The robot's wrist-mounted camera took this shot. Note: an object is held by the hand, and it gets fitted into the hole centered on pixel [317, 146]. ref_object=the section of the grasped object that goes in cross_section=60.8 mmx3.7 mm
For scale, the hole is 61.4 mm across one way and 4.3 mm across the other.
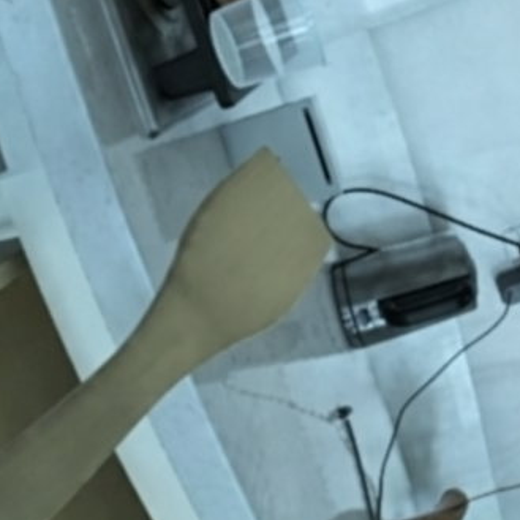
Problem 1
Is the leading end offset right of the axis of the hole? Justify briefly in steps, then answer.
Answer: Leading end at (300, 192), hole at (317, 146)
Gap along the axis ≈ 233.8 mm
Pushed straight in, it lands at (332, 131)
Its miss has a component of 14.4 px right
Scale that way ≈ 1.17 px/mm
Offset = 14.4 / 1.17 = 12.3 mm
=> yes
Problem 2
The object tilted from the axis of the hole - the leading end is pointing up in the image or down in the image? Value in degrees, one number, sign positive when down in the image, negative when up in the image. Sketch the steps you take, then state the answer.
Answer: Leading end at (300, 192)
50 mm back along its center line: (256, 245)
If it were straight, that would be at (285, 220)
The difference has a component of 29.1 px down in the image
At about 2.3 px/mm, that's 29.1 / 2.3 = 12.7 mm
Its tail end leans asin(12.7 / 50) = 15° that way, so its leading end points up in the image
=> -15
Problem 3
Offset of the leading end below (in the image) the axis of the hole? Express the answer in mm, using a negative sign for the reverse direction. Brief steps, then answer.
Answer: Leading end at (300, 192), hole at (317, 146)
Gap along the axis ≈ 233.8 mm
Pushed straight in, it lands at (332, 131)
Its miss has a component of 15.7 px up in the image
Scale that way ≈ 1.16 px/mm
Offset = 15.7 / 1.16 = 13.5 mm
=> -13.5
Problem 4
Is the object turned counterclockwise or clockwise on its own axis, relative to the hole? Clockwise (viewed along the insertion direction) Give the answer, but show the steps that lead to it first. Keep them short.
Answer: Across its leading end, its midline runs from (267, 147) to (332, 236)
Matched to the hole, that would run from (280, 142) to (319, 240)
So it's rolled about 16° counterclockwise
=> counterclockwise
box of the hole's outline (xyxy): [304, 112, 331, 180]
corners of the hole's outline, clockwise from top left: (304, 113), (308, 112), (331, 179), (326, 180)
